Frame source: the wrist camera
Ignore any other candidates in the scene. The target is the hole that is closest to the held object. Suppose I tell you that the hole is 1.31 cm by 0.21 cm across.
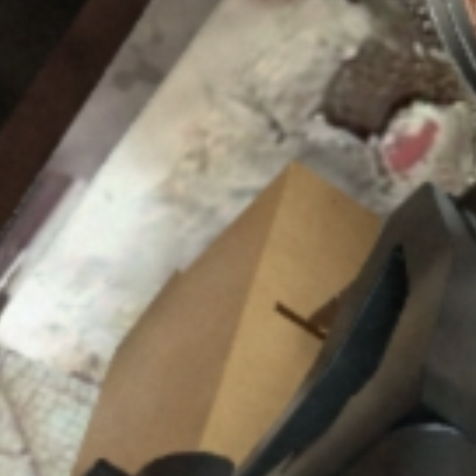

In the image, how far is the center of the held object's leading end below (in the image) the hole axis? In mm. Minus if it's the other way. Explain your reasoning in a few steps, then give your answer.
Leading end at (333, 331), hole at (302, 322)
Gap along the axis ≈ 5.7 mm
Pushed straight in, it lands at (316, 345)
Its miss has a component of 26.7 px down in the image
Scale that way ≈ 5.4 px/mm
Offset = 26.7 / 5.4 = 4.9 mm
Answer: +4.9
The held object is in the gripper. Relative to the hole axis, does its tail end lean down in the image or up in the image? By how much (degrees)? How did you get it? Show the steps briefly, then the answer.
Leading end at (333, 331)
30 mm back along its center line: (427, 250)
If it were straight, that would be at (428, 249)
The difference has a component of 0.1 px down in the image
At about 5.89 px/mm, that's 0.1 / 5.89 = 0.0 mm
Its tail end leans asin(0.0 / 30) = 0° that way
Answer: 0 degrees
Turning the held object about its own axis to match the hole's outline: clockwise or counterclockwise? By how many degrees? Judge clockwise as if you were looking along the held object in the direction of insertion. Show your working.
Across its leading end, its midline runs from (307, 320) to (358, 342)
Matched to the hole, that would run from (308, 314) to (358, 347)
So it's rolled about 11° counterclockwise
Answer: 11 degrees clockwise
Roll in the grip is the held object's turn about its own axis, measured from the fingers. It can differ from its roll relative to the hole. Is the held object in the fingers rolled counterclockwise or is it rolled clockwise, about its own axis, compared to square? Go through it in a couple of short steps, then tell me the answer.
Across its leading end, its midline runs from (307, 320) to (358, 342)
Square in the fingers, that would run from (308, 315) to (358, 347)
So it's rolled about 10° counterclockwise
Answer: Counterclockwise
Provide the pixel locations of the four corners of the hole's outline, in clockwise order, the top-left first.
(276, 300), (330, 335), (327, 345), (273, 309)
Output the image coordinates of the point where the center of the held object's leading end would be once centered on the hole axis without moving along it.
(318, 308)
